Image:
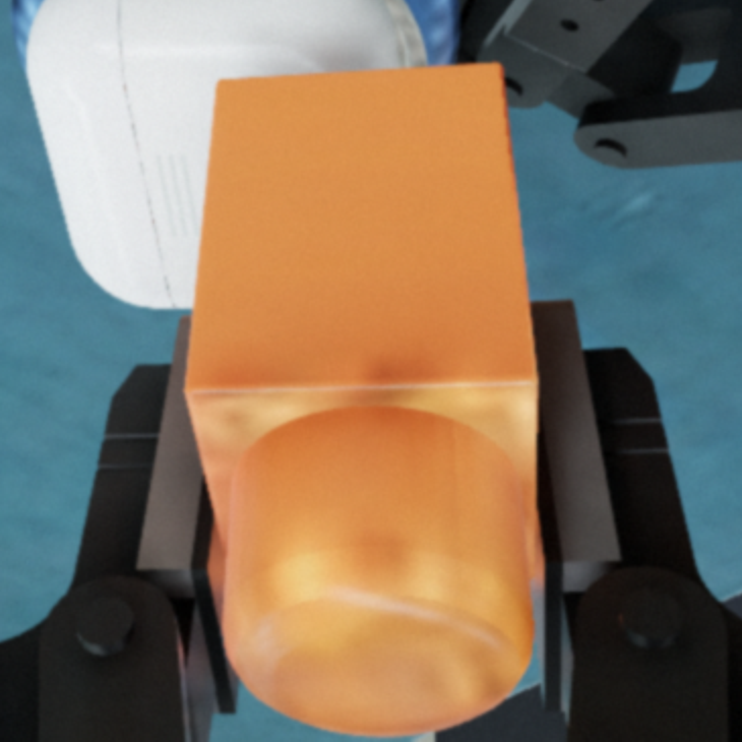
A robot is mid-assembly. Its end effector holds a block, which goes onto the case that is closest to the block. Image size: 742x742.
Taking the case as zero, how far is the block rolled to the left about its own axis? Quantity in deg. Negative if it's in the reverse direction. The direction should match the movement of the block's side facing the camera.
+0.5

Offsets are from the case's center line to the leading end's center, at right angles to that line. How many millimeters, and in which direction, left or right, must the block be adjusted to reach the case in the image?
19.3 mm, left

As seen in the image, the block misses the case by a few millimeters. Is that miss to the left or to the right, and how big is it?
To the right, 19.3 mm

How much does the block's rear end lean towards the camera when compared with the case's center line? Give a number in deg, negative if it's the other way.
-1.7

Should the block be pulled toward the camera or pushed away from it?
pushed

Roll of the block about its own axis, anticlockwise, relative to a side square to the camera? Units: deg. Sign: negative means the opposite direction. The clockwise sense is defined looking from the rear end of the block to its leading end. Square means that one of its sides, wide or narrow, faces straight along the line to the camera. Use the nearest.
+3.1

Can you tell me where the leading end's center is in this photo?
[375, 269]

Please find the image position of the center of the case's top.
[218, 195]

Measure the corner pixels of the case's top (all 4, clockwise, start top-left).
[51, 72], [344, 56], [366, 304], [111, 313]

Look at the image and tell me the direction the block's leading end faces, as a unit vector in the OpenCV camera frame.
[0.06, -0.69, 0.72]

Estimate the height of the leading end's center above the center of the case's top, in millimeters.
12.0

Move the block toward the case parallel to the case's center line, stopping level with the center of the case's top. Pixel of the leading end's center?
[375, 198]

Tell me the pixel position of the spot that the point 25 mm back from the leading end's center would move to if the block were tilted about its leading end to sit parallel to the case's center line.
[377, 442]
